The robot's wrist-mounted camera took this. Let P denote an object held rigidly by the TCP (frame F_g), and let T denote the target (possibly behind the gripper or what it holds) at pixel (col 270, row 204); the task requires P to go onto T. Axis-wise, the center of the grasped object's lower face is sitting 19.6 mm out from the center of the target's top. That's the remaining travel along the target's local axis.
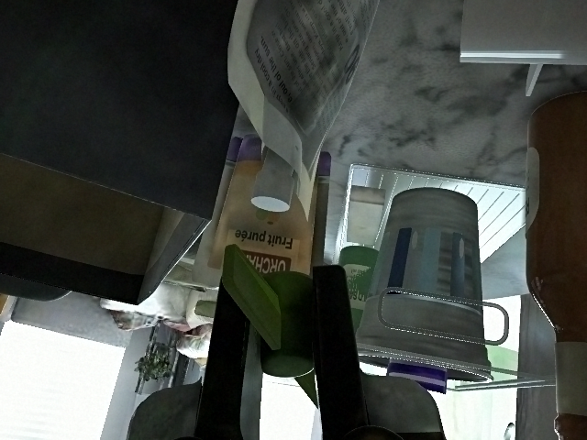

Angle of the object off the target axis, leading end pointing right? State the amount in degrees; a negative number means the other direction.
-9
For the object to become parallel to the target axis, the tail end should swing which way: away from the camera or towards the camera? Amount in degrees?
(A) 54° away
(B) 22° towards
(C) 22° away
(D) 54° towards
C
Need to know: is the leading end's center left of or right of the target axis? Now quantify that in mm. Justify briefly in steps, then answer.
Leading end at (284, 286), target at (270, 204)
Gap along the axis ≈ 19.6 mm
Pushed straight on, it lands at (299, 210)
Its miss has a component of 29.6 px right
Scale that way ≈ 3.98 px/mm
Offset = 29.6 / 3.98 = 7.4 mm
Answer: right, 7.4 mm
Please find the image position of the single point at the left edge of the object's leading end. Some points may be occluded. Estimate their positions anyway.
(249, 283)
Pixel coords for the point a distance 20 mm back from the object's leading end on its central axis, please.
(285, 365)
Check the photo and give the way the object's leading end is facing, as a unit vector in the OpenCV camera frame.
[-0.02, -0.76, 0.65]
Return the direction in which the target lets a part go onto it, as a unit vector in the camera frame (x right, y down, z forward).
[0.18, -0.93, 0.32]
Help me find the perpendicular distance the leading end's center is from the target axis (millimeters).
7.4 mm
